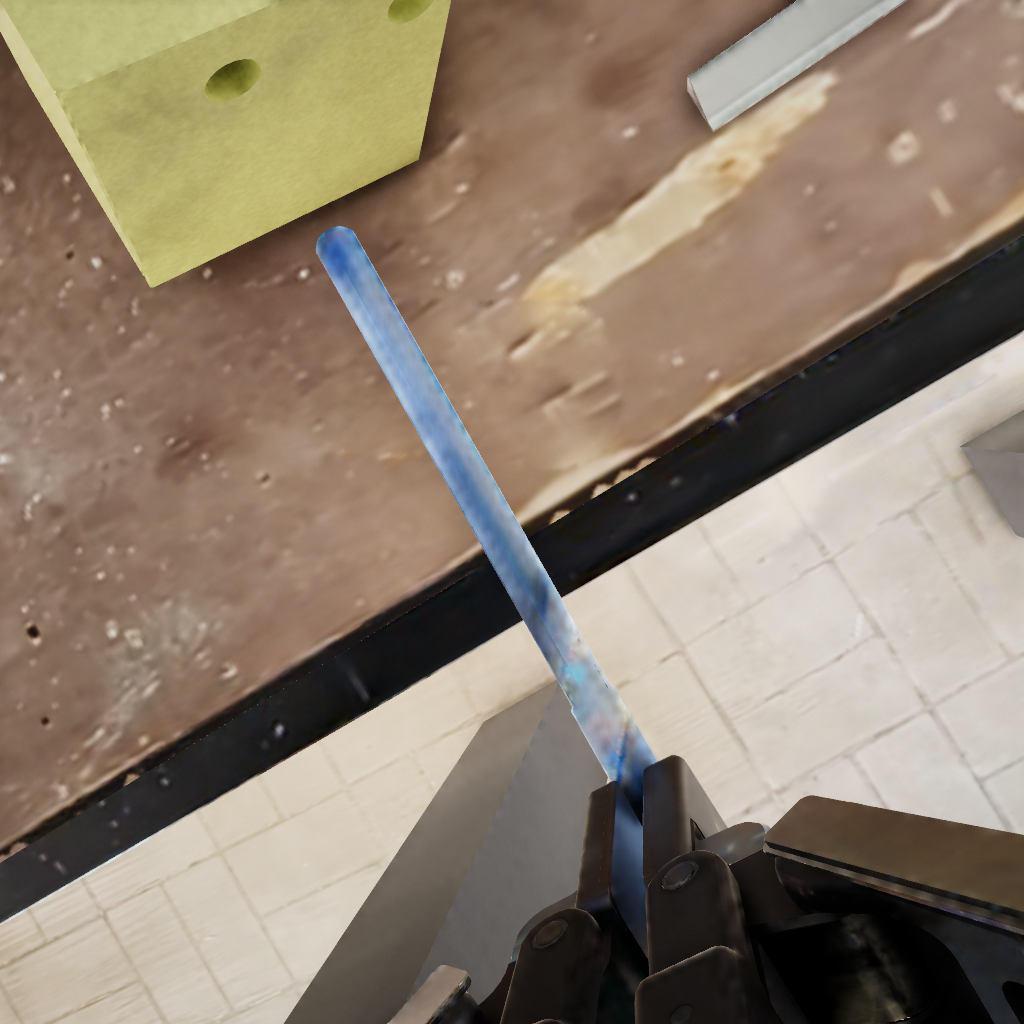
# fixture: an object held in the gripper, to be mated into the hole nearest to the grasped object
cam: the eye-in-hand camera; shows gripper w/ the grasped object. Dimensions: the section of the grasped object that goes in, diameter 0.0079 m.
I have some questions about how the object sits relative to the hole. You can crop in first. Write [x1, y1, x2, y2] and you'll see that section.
[60, 0, 550, 490]
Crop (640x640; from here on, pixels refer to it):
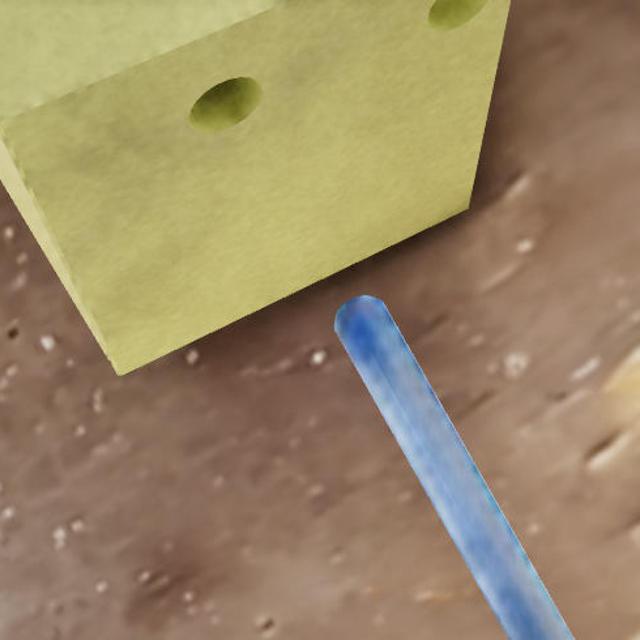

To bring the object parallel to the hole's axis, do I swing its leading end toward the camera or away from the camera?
Toward

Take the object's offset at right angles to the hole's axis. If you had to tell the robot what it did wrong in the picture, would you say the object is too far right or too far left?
I'd say it's too far right.

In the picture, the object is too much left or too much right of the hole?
Too much right

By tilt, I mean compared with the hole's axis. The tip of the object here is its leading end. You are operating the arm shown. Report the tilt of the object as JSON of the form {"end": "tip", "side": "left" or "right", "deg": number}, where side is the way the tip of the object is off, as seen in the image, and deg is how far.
{"end": "tip", "side": "right", "deg": 2}

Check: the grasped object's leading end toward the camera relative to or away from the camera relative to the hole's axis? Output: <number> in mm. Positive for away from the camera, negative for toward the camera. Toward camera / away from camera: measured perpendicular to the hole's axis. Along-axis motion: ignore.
3.5

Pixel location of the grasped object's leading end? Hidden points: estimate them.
[354, 307]

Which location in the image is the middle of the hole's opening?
[226, 105]

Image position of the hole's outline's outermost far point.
[237, 124]

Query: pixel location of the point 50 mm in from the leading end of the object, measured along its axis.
[525, 611]

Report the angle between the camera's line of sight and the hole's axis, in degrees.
61°

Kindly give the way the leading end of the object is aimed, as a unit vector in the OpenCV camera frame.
[-0.49, -0.87, 0.06]

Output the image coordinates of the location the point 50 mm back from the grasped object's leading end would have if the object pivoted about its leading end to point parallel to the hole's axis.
[535, 608]

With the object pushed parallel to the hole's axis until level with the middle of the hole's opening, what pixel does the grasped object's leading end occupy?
[238, 114]
